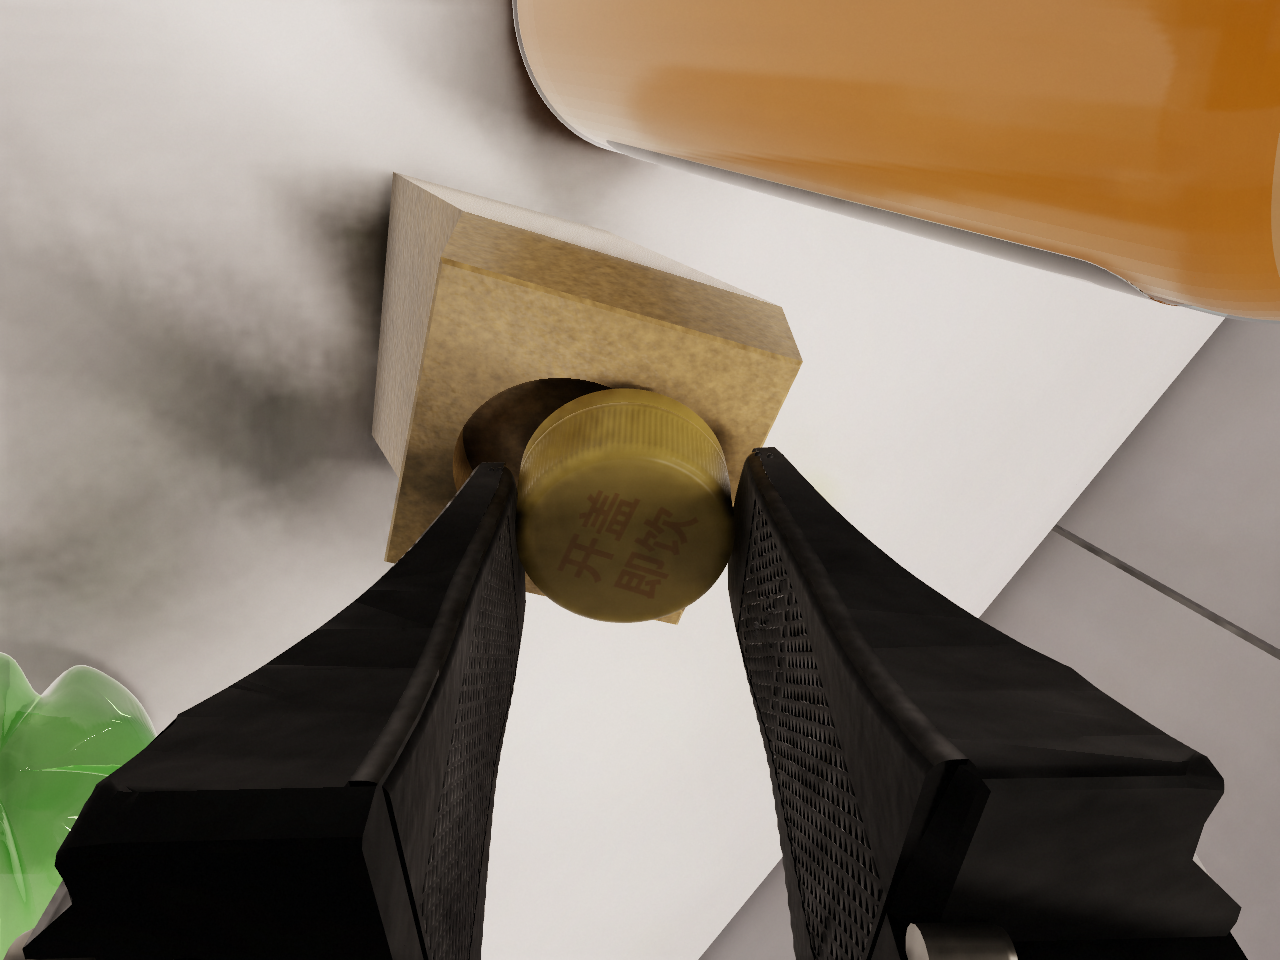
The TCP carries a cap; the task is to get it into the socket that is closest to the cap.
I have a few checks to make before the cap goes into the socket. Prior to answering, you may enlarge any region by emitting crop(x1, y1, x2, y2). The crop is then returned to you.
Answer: crop(260, 120, 840, 700)
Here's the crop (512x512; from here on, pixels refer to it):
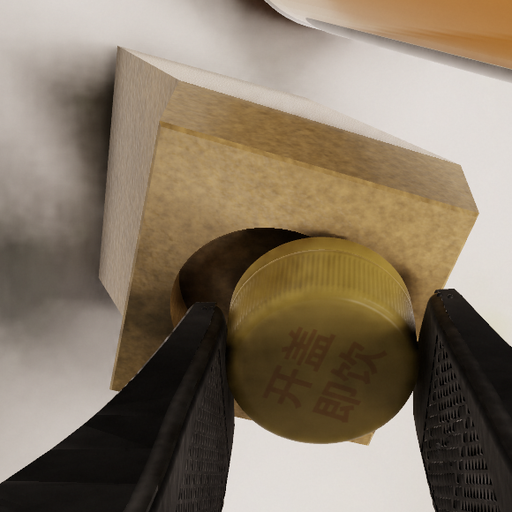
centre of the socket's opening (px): [269, 314]
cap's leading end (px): [321, 317]
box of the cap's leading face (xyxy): [229, 236, 411, 388]
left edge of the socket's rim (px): [170, 309]
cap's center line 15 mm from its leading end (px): [322, 370]
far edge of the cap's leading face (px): [316, 388]
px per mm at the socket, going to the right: 5.6
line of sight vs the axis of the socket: 35°
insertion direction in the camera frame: [-0.02, -0.58, 0.82]
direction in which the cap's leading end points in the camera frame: [-0.03, -0.55, 0.84]
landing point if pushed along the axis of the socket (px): [321, 304]
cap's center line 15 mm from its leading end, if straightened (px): [321, 372]
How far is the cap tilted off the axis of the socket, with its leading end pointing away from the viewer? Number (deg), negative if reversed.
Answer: 2
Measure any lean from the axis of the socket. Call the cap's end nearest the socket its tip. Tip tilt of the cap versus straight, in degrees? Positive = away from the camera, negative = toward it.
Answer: +2°
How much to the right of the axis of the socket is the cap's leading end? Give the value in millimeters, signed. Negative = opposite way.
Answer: 9.1
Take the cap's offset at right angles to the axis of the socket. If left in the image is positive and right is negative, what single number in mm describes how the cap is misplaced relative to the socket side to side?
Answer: -9.1 mm
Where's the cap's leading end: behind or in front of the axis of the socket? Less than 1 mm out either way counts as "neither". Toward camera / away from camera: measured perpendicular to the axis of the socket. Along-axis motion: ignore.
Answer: in front
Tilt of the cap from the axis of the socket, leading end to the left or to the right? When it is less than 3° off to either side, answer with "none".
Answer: none
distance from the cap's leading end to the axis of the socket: 9.5 mm
